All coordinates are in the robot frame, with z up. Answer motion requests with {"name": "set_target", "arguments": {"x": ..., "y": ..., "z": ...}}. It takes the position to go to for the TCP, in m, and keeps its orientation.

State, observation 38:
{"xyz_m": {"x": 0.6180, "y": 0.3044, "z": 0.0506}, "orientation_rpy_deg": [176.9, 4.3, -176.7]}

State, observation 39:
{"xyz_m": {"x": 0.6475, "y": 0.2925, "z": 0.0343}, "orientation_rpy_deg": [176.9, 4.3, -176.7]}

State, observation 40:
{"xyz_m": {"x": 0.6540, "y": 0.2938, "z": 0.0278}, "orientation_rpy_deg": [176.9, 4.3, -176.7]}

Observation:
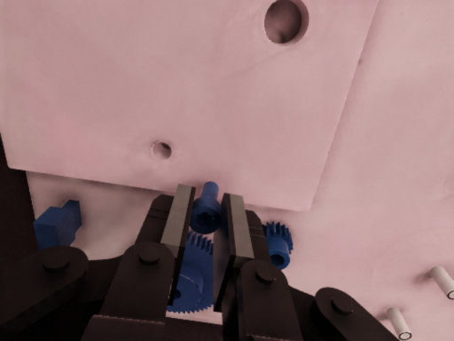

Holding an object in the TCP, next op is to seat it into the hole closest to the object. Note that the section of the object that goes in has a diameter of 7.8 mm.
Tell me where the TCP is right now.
{"x": 0.6540, "y": 0.2938, "z": 0.0278}
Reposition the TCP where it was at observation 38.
{"name": "set_target", "arguments": {"x": 0.6180, "y": 0.3044, "z": 0.0506}}
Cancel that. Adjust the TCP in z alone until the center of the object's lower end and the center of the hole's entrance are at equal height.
{"name": "set_target", "arguments": {"x": 0.6540, "y": 0.2938, "z": 0.0198}}
